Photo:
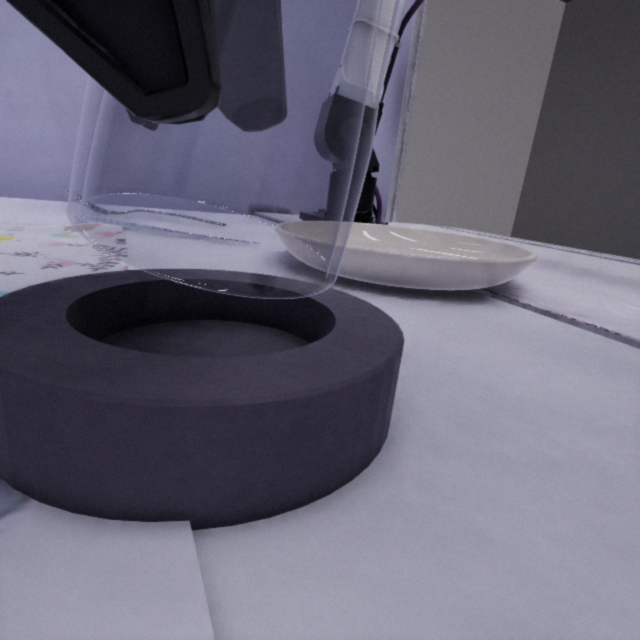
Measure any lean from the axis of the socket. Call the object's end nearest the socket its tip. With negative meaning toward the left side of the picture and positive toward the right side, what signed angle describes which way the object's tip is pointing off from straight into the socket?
-10°
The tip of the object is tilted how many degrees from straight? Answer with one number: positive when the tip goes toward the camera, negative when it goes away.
-11°
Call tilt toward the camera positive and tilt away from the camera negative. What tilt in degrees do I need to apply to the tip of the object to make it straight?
+11°
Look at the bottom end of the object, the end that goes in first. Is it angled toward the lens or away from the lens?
away
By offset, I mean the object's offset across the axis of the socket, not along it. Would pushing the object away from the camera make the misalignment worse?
No
